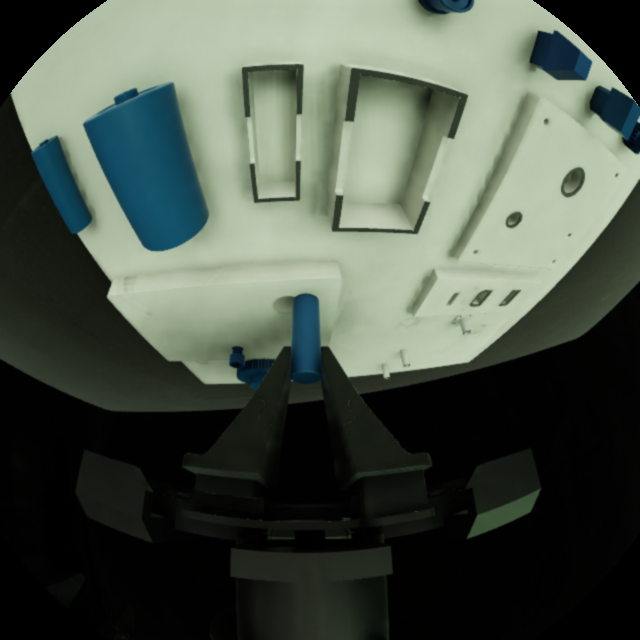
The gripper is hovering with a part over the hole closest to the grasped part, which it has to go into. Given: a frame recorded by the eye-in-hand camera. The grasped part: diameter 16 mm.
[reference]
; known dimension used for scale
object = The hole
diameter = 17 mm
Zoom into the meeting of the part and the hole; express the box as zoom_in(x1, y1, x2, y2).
zoom_in(250, 260, 380, 390)
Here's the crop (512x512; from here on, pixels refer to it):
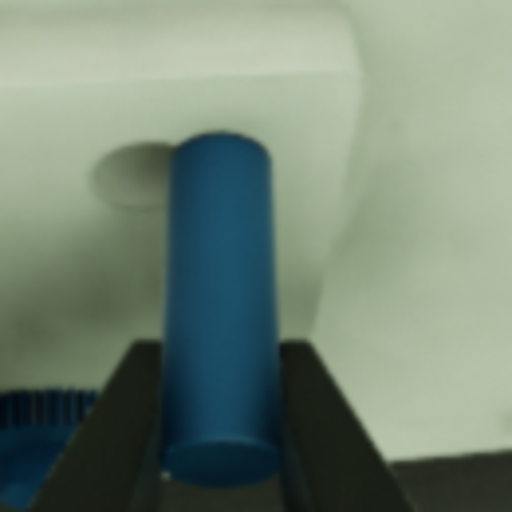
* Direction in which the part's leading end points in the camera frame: [-0.03, -0.81, 0.59]
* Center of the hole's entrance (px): (149, 176)
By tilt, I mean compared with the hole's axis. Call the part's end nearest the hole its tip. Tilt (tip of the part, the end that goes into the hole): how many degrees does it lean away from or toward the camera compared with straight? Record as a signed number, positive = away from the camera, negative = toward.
5°
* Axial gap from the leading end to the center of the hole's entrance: 1.3 mm
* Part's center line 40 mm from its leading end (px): (221, 400)
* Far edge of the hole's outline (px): (152, 206)
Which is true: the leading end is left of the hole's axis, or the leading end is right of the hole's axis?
Right
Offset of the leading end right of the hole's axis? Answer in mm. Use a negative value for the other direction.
11.0
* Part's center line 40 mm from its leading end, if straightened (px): (241, 410)
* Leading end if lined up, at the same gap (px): (149, 182)
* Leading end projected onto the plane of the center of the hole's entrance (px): (219, 157)
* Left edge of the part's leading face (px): (167, 164)
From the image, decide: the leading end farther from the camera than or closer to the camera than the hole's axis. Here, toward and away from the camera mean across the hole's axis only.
Closer
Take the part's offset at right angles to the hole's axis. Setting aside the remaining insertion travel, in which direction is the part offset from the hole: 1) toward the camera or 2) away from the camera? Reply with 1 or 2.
1
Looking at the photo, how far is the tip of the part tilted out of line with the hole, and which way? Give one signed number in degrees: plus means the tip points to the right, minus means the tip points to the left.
4°
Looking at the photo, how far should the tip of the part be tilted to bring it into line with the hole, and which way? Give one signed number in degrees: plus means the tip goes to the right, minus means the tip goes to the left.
-4°
